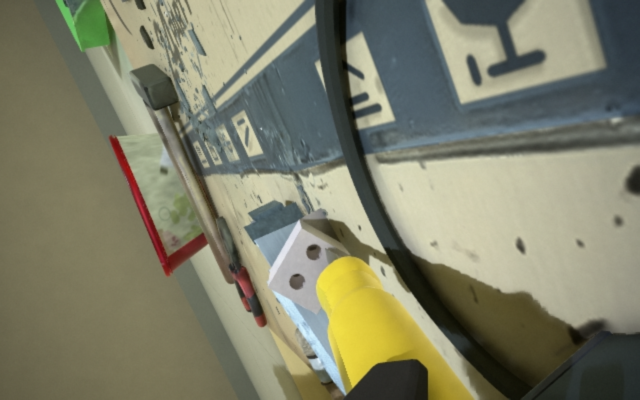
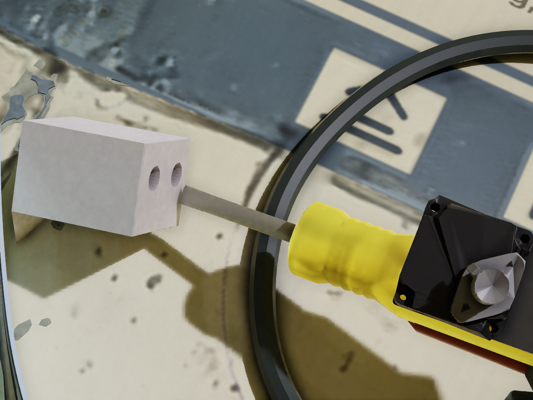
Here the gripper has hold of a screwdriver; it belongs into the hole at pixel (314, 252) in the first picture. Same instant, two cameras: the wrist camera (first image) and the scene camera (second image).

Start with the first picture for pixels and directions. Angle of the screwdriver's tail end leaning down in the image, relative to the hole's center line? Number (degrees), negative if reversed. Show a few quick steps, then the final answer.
Leading end at (329, 252)
50 mm back along its center line: (348, 288)
If it were straight, that would be at (340, 273)
The difference has a component of 15.5 px down in the image
At about 2.4 px/mm, that's 15.5 / 2.4 = 6.5 mm
Its tail end leans asin(6.5 / 50) = 7° that way, so its leading end points up in the image
Final answer: +7

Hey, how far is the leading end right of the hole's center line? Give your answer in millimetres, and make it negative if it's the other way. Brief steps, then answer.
Leading end at (329, 252), hole at (314, 252)
Gap along the axis ≈ 1.2 mm
Pushed straight in, it lands at (328, 251)
Its miss has a component of 14.6 px right
Scale that way ≈ 1.91 px/mm
Offset = 14.6 / 1.91 = 7.6 mm
Final answer: +7.6

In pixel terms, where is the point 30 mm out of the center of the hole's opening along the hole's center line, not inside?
(318, 263)

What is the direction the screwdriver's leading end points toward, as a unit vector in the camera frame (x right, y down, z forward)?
[-0.14, -0.19, 0.97]

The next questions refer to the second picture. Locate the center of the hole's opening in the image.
(176, 175)

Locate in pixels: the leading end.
(182, 194)

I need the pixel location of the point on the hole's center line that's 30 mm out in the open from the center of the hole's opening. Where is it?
(259, 191)

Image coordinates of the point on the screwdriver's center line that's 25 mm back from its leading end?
(246, 217)

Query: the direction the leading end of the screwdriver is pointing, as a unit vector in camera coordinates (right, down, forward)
[-0.87, -0.30, 0.39]

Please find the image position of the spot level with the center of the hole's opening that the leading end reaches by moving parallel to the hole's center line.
(178, 193)

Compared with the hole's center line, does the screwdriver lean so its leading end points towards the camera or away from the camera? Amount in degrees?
4° away

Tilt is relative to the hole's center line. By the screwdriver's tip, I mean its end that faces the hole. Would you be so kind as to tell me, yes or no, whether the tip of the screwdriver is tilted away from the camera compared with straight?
Yes
